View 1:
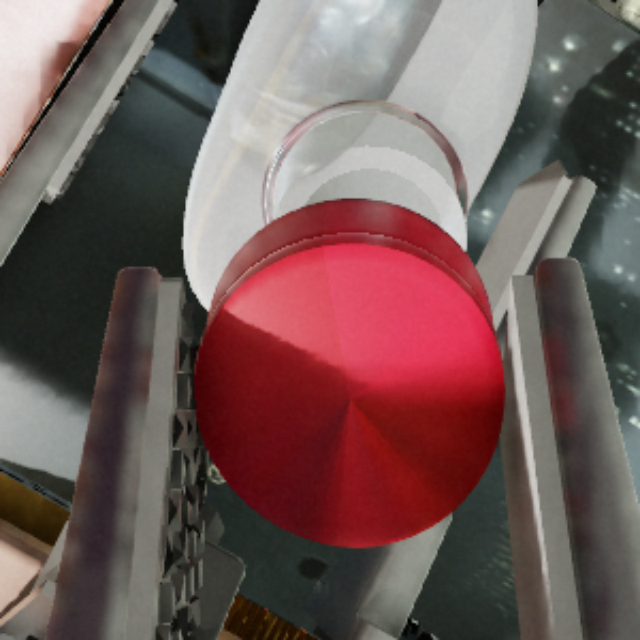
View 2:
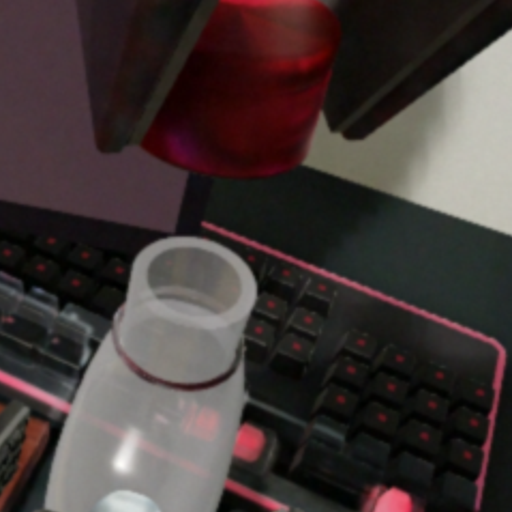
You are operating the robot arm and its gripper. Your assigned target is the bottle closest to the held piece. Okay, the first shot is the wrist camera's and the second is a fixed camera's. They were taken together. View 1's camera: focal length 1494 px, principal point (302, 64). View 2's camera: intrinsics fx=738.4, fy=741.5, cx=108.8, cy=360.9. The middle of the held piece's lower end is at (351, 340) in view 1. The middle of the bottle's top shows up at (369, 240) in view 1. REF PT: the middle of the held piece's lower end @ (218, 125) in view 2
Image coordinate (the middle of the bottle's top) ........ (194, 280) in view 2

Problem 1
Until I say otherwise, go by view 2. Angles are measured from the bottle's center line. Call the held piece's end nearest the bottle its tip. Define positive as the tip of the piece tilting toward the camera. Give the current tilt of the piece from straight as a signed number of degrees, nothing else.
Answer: 4
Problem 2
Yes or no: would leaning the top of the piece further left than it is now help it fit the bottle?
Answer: no
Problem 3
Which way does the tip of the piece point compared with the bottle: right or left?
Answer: Right
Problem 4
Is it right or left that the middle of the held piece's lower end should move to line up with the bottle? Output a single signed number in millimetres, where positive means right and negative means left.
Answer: 3.1
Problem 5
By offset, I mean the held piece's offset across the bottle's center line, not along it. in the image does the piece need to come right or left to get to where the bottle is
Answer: right
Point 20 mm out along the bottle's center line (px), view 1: (375, 296)
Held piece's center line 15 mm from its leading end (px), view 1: (350, 388)
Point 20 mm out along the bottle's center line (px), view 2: (217, 200)
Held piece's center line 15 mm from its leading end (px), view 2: (237, 31)
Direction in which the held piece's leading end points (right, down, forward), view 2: [-0.07, 0.67, 0.74]
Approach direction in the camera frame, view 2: [-0.11, 0.61, 0.78]
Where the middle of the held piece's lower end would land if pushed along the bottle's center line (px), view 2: (178, 278)
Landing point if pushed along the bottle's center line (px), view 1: (345, 234)
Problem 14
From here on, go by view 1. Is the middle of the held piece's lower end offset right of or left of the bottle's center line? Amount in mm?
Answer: Left, 3.0 mm
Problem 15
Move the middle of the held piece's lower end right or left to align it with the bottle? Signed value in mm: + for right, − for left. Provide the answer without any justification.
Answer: 3.0
